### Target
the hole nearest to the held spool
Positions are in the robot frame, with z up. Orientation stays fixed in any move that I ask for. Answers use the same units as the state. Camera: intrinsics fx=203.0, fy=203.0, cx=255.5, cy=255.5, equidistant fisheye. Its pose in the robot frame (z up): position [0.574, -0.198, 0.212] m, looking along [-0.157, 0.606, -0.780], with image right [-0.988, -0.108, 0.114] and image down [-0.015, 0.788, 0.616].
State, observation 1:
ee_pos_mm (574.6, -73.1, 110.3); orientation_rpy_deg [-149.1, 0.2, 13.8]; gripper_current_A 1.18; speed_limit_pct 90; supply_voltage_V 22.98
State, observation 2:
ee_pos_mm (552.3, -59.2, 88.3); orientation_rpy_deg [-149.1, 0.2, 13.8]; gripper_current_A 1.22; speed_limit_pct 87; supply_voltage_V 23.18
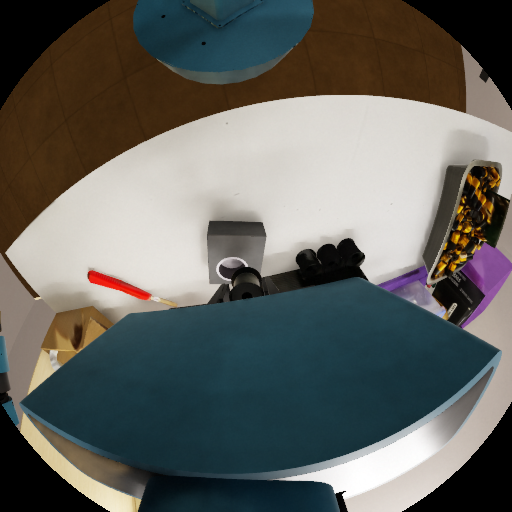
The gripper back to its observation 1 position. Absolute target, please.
(574.6, -73.1, 110.3)
